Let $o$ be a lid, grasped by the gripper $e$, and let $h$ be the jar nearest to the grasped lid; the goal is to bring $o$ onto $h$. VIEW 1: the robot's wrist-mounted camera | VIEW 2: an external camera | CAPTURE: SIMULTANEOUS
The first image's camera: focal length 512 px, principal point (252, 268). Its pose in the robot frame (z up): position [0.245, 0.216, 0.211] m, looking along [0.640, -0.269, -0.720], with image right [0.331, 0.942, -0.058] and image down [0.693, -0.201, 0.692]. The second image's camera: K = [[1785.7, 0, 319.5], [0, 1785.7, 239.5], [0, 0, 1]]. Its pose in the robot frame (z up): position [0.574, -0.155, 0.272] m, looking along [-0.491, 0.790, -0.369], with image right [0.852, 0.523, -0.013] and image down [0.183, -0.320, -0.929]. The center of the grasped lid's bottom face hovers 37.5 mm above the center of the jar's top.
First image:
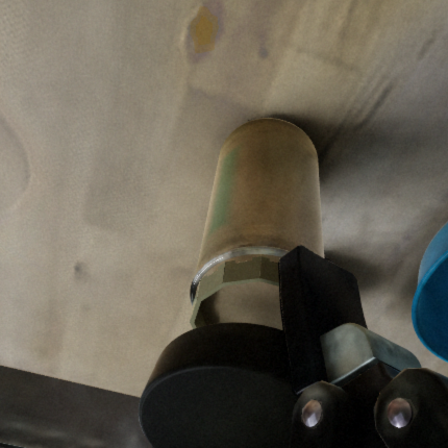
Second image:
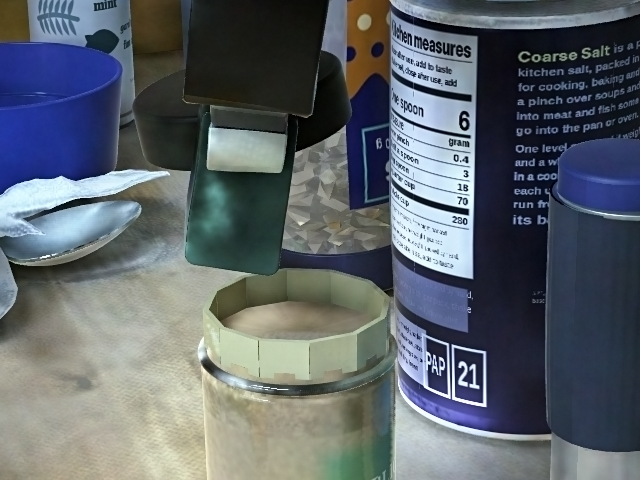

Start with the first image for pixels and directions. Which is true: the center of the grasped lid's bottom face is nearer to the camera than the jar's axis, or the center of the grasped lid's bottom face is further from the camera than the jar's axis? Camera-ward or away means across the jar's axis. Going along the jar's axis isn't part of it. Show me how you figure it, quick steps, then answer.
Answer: The first image: leading end at (252, 395), jar at (257, 326)
The second image: leading end at (248, 133), jar at (296, 303)
Let g be the gap along the axis, d the offset away from the first image's camera, and s the offset to the right in the first image
s ≈ 0.0 mm
In the first image it looks 17.2 mm out along the axis: 0.77 g + 0.64 d = 17.2
In the second image it looks 40.2 mm out along the axis: 0.92 g - 0.33 d + 0.24 s = 40.2
Solving: g = 37.3 mm, d = -17.9 mm
So: nearer

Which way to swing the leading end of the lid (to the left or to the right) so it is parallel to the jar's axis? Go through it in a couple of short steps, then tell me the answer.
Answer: Leading end at (252, 395)
10 mm back along its center line: (244, 429)
If it were straight, that would be at (250, 432)
The difference has a component of 6.2 px to the left
At about 4.25 px/mm, that's 6.2 / 4.25 = 1.5 mm
Its tail end leans asin(1.5 / 10) = 9° that way, so its leading end points to the right
So: left

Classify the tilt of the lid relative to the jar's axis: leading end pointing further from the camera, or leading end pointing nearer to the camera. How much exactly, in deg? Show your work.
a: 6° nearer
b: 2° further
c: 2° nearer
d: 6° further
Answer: Leading end at (252, 395)
10 mm back along its center line: (244, 429)
If it were straight, that would be at (250, 432)
The difference has a component of 2.2 px nearer to the camera
At about 2.13 px/mm, that's 2.2 / 2.13 = 1.0 mm
Its tail end leans asin(1.0 / 10) = 6° that way, so its leading end points further from the camera
So: d
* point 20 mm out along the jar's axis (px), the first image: (253, 377)
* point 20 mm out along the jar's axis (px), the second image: (295, 224)
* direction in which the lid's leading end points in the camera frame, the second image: [0.19, 0.91, 0.37]
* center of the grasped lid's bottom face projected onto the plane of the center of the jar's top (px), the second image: (252, 280)
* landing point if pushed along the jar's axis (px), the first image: (259, 287)
